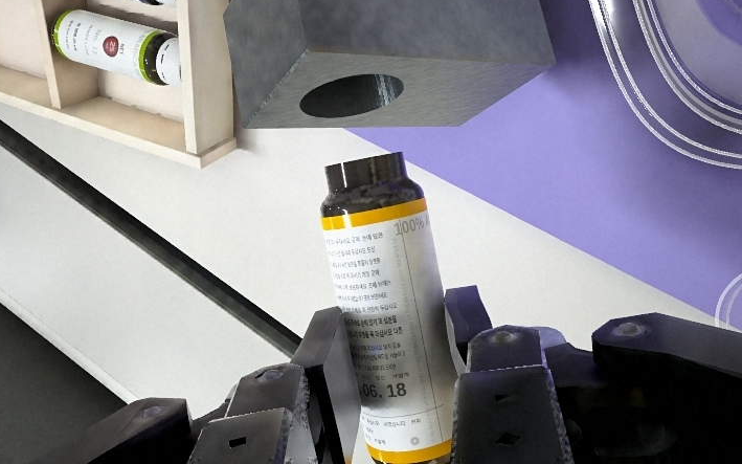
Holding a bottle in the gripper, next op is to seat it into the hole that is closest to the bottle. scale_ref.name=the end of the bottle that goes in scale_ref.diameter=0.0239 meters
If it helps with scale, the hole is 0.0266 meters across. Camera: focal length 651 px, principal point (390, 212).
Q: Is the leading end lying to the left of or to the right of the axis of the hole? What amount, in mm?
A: 0 mm
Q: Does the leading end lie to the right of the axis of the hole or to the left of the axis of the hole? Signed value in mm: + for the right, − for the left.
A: 0
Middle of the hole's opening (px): (352, 97)
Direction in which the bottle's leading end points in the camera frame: [-0.19, -0.98, -0.07]
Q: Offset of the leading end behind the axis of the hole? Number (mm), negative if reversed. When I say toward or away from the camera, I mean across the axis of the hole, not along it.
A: -13
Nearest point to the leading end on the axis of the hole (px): (368, 173)
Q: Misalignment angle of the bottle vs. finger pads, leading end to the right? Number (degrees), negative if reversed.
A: 0
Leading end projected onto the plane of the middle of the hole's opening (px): (346, 77)
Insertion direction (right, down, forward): [-0.21, -0.96, 0.19]
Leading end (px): (363, 159)
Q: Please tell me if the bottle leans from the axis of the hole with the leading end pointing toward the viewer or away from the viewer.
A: Toward
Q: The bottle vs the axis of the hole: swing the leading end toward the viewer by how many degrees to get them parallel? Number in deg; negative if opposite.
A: -15
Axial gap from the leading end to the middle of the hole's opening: 20 mm
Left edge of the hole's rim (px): (300, 108)
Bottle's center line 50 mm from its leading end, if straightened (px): (410, 382)
